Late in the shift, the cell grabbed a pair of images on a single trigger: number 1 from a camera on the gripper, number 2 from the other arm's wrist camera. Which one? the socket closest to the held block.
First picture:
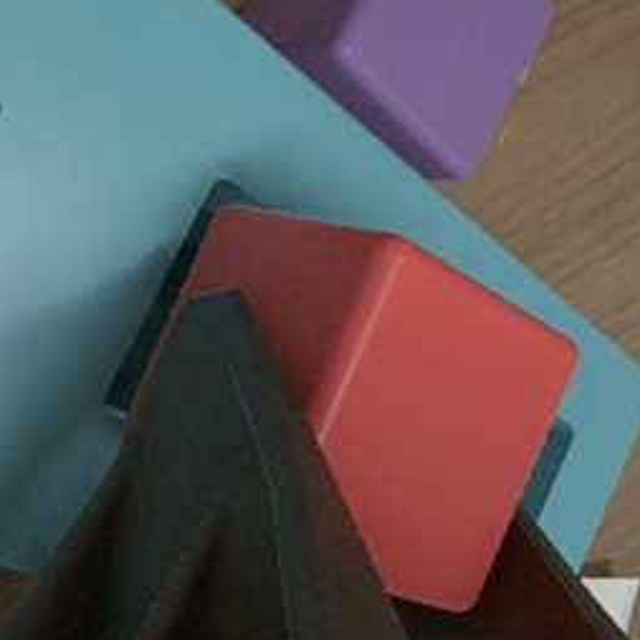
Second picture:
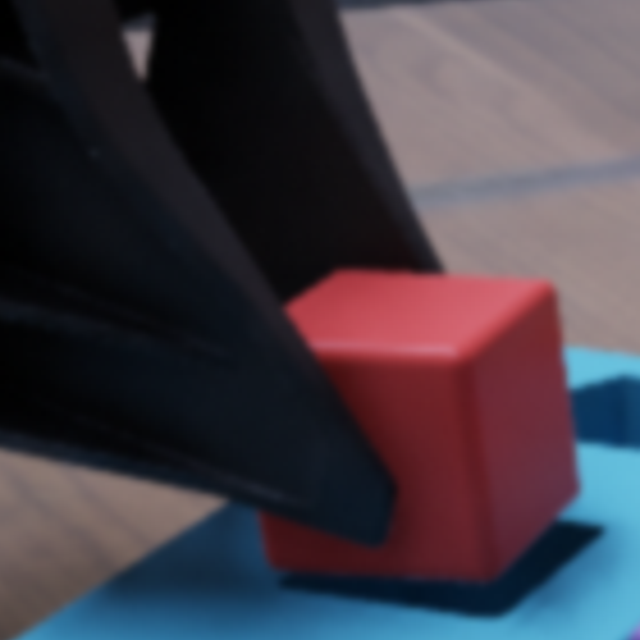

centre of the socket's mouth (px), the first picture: [252, 342]
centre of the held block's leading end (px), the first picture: [260, 361]
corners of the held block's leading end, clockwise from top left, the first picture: [216, 199], [388, 294], [298, 501], [110, 440]
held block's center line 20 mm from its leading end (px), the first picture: [335, 395]
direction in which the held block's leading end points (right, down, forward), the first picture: [-0.49, -0.19, 0.85]
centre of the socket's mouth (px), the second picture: [446, 555]
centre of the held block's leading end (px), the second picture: [430, 535]
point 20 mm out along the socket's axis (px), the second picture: [435, 449]
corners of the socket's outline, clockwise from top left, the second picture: [270, 586], [397, 495], [611, 526], [499, 621]
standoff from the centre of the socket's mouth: 3.8 mm
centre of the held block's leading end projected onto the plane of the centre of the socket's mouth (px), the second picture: [432, 554]
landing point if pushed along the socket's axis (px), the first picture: [247, 356]
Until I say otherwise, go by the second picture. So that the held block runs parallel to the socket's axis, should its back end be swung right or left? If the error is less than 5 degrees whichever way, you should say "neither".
neither
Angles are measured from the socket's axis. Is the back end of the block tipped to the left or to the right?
left
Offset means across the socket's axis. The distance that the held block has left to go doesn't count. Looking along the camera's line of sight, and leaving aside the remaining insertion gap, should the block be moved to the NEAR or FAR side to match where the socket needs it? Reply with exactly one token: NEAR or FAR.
NEAR
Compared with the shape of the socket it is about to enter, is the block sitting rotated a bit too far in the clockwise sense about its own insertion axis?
No
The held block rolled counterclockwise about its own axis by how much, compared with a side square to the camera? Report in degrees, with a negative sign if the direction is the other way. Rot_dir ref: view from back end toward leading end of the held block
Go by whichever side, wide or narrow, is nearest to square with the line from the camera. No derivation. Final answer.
-27
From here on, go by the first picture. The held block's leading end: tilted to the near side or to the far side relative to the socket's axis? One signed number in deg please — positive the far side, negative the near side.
1
